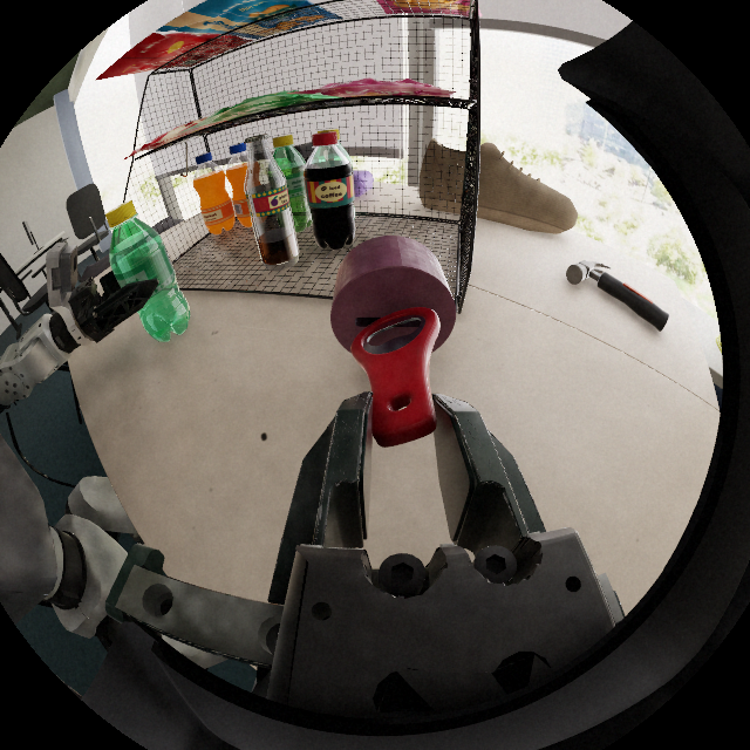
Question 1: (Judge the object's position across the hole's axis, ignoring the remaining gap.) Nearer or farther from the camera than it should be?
nearer
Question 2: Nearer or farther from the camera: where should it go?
farther
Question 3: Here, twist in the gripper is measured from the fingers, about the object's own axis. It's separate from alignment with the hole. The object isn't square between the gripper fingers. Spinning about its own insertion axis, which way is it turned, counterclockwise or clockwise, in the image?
counterclockwise
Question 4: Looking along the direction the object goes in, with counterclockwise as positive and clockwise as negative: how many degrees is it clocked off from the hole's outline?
25°
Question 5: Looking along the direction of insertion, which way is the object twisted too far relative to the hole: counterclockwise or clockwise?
counterclockwise
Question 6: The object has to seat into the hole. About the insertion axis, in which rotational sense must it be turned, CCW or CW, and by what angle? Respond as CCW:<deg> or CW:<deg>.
CW:25
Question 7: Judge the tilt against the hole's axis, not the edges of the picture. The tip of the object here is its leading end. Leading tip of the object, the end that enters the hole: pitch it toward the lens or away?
Toward the lens
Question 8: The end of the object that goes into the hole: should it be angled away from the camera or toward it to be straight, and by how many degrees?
Toward the camera, 17°
